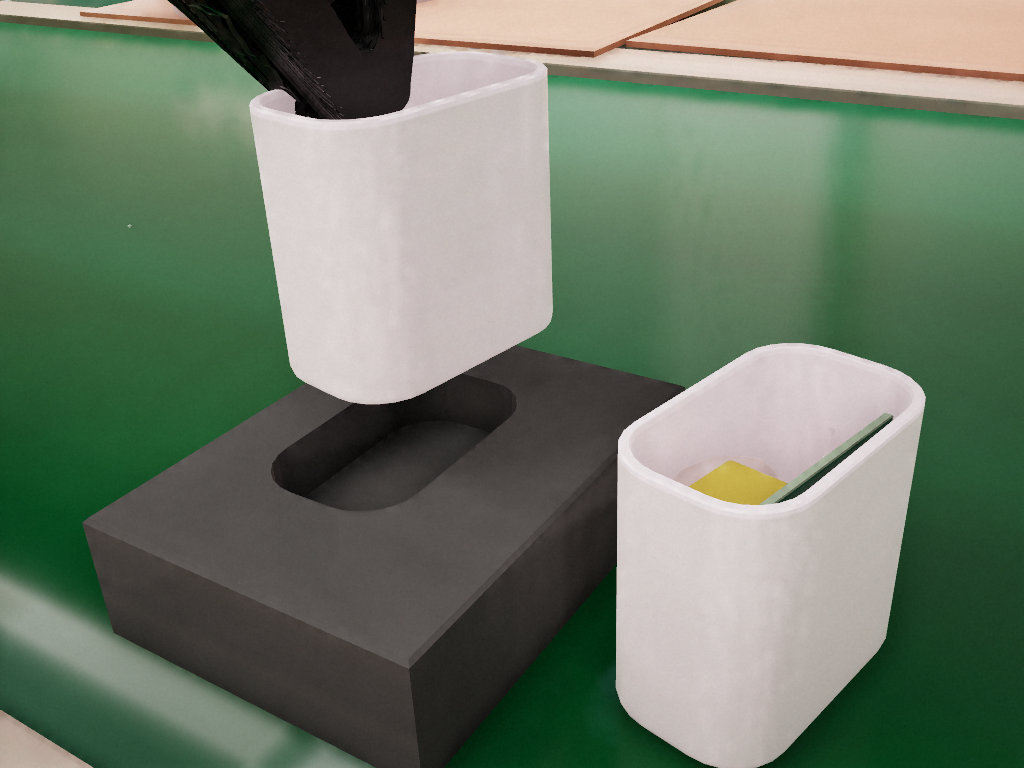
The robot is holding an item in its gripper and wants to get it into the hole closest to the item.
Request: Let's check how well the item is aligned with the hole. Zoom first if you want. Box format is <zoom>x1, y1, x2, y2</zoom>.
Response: <zoom>100, 10, 720, 630</zoom>
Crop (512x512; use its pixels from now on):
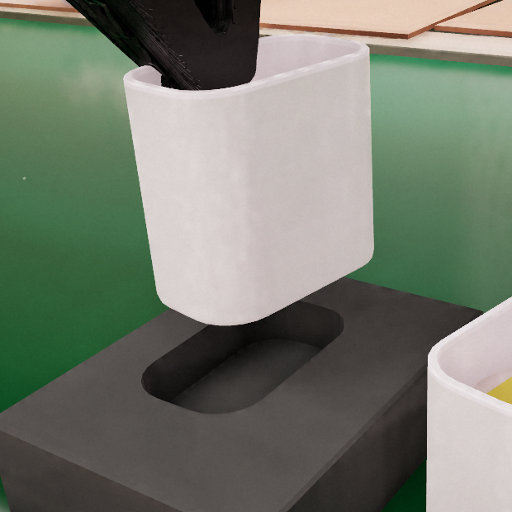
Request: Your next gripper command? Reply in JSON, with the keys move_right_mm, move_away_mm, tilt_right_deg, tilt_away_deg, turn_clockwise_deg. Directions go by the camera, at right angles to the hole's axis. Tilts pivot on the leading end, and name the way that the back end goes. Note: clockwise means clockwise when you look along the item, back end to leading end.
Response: {"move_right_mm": -5.9, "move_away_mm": -1.9, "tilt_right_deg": 0, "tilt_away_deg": 0, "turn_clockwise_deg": -10}
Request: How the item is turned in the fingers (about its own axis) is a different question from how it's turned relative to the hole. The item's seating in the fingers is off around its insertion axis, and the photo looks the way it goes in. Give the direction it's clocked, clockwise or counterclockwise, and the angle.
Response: clockwise, 8°
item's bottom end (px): (269, 273)
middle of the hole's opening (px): (247, 348)
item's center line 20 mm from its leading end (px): (261, 178)
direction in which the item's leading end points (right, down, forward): [0.04, 0.88, 0.48]
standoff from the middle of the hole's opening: 15.7 mm
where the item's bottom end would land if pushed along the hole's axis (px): (275, 341)
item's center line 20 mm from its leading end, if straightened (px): (261, 178)
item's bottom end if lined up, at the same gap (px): (240, 280)
